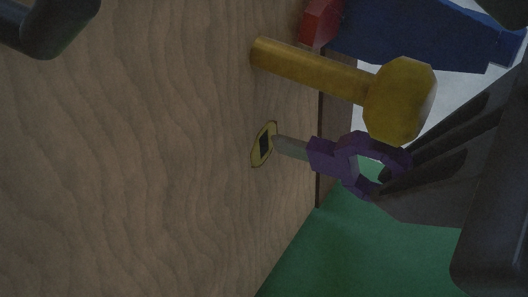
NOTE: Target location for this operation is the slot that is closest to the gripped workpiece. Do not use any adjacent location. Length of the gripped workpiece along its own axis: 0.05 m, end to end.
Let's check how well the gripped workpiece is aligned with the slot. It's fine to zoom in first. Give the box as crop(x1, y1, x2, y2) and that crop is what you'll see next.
crop(210, 50, 370, 210)
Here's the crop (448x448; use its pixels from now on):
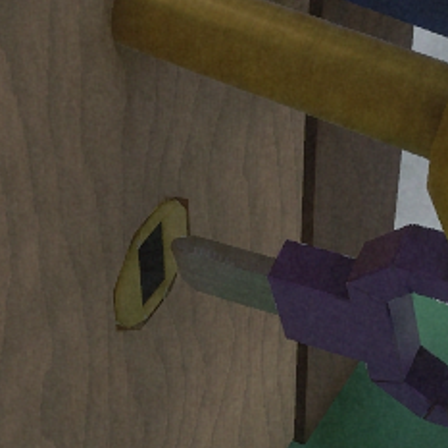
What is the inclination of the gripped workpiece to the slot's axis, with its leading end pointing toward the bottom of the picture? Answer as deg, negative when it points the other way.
7
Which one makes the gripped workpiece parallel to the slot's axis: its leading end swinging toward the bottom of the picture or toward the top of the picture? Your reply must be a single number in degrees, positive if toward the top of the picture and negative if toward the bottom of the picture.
7
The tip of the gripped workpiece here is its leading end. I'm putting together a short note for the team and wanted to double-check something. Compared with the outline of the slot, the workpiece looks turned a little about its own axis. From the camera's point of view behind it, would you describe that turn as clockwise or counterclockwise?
Counterclockwise
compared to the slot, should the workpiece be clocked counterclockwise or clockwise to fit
clockwise
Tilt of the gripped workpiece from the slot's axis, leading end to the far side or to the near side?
far side
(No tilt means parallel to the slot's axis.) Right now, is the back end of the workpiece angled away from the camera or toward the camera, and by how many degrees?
Toward the camera, 4 degrees
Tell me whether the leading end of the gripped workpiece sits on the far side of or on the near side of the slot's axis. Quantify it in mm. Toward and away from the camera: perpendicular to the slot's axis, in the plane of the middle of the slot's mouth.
8.1 mm to the near side
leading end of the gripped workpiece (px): x=177, y=258
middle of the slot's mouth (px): x=151, y=264
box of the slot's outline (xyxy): [140, 224, 162, 299]
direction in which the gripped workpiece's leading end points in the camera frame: [-0.87, -0.26, 0.43]
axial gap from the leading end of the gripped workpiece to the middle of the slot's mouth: 6.1 mm
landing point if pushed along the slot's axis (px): x=136, y=240
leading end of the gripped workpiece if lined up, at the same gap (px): x=190, y=281
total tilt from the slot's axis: 8 deg
